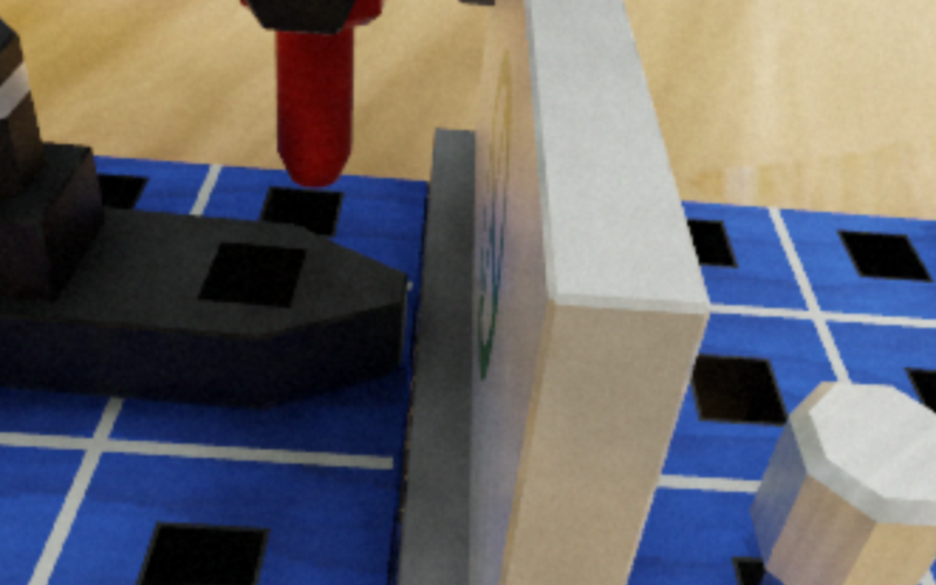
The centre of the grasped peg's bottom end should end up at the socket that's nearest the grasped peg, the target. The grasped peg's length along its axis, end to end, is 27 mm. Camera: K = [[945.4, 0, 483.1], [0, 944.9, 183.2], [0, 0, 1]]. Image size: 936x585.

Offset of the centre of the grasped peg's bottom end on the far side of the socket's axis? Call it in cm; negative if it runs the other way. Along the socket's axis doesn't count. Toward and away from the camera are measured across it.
+0.57
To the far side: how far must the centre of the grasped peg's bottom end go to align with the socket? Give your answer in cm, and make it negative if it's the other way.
-0.57
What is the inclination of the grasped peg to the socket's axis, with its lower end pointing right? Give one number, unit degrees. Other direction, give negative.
-1
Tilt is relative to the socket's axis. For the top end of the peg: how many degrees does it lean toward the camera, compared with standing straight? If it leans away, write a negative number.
-8°
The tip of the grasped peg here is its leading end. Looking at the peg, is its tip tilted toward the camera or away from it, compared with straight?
toward
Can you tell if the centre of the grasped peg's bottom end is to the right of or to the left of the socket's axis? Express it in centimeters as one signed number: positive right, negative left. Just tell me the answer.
+0.54
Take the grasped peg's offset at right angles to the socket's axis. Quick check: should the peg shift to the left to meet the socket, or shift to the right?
It should shift to the left.
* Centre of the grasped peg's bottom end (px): (314, 179)
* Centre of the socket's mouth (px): (254, 273)
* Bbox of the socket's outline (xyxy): [196, 241, 307, 308]
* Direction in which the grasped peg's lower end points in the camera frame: [-0.08, 0.89, 0.45]
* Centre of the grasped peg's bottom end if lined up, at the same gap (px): (250, 221)
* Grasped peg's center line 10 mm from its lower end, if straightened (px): (313, 79)
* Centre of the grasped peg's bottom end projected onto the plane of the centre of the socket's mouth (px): (315, 229)
